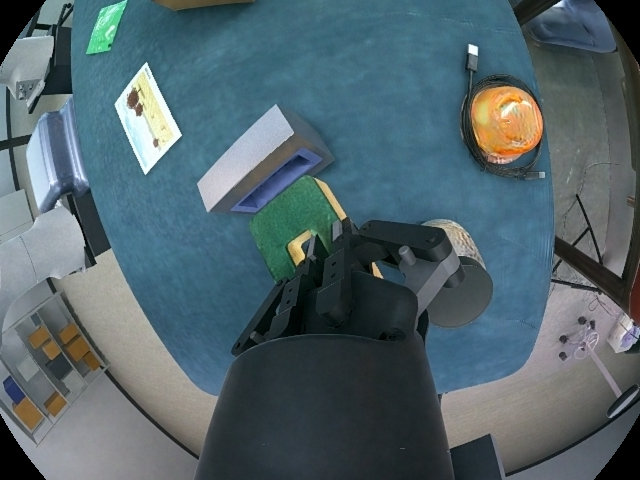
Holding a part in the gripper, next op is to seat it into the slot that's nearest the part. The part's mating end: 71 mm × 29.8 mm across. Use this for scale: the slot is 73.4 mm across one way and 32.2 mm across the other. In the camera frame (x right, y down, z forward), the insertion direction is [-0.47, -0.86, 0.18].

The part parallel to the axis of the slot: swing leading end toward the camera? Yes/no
yes
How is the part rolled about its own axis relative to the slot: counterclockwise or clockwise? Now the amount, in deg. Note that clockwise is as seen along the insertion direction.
2° clockwise
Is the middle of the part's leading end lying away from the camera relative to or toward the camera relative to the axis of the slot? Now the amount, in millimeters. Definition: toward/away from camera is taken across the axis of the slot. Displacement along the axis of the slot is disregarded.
5.5 mm toward
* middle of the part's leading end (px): (284, 200)
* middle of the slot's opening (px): (275, 184)
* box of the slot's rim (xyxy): [237, 154, 314, 207]
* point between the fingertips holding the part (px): (333, 237)
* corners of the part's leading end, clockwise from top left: (247, 220), (305, 172), (320, 180), (267, 222)
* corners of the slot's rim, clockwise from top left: (237, 205), (297, 154), (314, 163), (258, 207)
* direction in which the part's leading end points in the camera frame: [-0.48, -0.85, 0.22]
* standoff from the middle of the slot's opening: 20.0 mm
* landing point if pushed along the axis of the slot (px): (274, 181)
